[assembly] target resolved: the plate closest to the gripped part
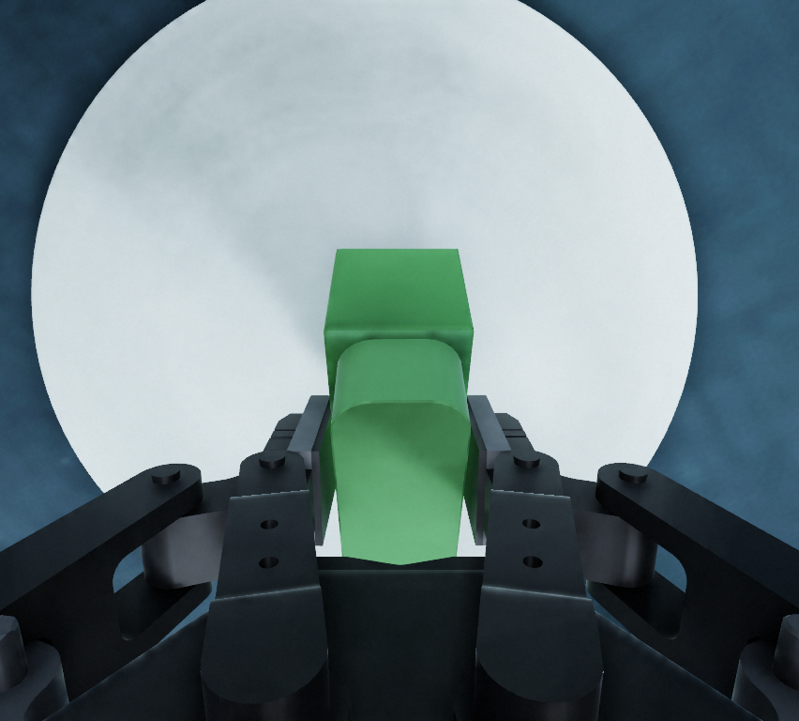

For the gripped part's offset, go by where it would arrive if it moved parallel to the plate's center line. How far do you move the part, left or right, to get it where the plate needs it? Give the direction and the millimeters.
11.0 mm left
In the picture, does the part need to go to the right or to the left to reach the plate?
It needs to go to the left.
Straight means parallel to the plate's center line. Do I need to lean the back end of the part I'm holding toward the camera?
Yes.
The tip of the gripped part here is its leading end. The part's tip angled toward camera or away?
toward
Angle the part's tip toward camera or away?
away
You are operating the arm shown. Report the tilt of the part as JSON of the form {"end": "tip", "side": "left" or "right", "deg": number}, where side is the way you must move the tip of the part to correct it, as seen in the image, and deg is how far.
{"end": "tip", "side": "right", "deg": 4}
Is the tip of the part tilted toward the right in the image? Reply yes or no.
no
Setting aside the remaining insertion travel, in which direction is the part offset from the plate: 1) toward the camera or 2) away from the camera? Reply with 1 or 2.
1
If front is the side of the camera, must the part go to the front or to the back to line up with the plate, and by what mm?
To the back, 4.6 mm.
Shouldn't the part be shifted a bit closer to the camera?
No
